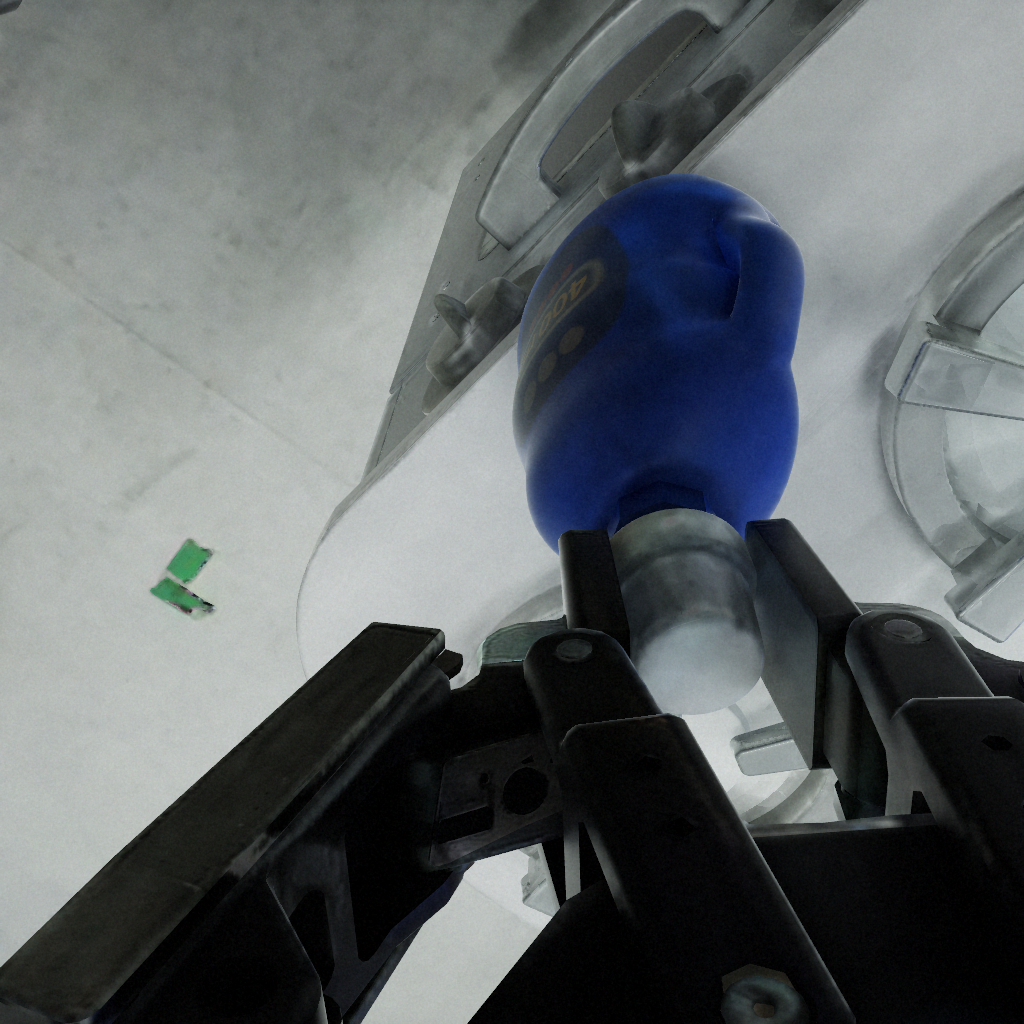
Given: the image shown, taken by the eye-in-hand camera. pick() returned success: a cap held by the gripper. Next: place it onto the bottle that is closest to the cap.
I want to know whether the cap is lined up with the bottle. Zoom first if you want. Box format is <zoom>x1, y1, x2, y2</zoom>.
<zoom>550, 360, 870, 680</zoom>
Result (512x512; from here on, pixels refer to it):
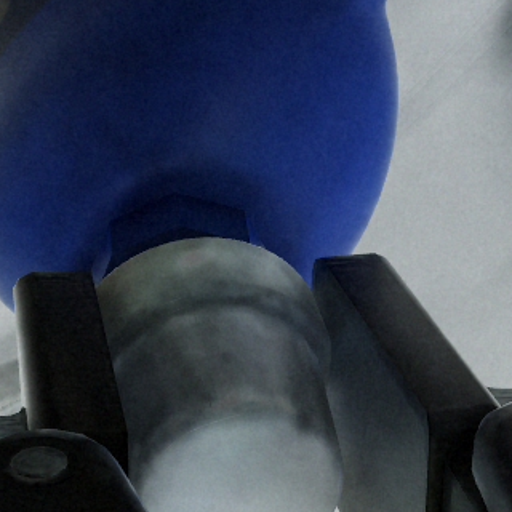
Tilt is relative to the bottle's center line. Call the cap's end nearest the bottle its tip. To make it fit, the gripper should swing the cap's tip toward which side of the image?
Right
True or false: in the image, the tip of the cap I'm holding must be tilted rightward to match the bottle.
True
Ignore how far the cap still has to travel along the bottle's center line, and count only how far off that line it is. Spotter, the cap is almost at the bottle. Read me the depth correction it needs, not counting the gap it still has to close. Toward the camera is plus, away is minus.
-1.7 mm
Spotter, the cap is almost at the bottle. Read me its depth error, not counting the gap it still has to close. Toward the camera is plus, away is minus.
+1.7 mm
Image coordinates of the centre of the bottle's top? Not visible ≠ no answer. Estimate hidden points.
(184, 307)
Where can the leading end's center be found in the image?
(194, 338)
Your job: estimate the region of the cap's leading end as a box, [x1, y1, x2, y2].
[71, 233, 318, 435]
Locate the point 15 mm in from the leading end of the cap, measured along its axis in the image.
(222, 432)
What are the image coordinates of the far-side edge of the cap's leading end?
(204, 434)
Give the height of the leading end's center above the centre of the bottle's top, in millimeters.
8.0 mm
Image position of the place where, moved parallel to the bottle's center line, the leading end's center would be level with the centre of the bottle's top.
(189, 292)
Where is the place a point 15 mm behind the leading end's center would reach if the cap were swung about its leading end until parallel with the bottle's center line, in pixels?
(205, 433)
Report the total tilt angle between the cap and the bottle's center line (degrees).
6°
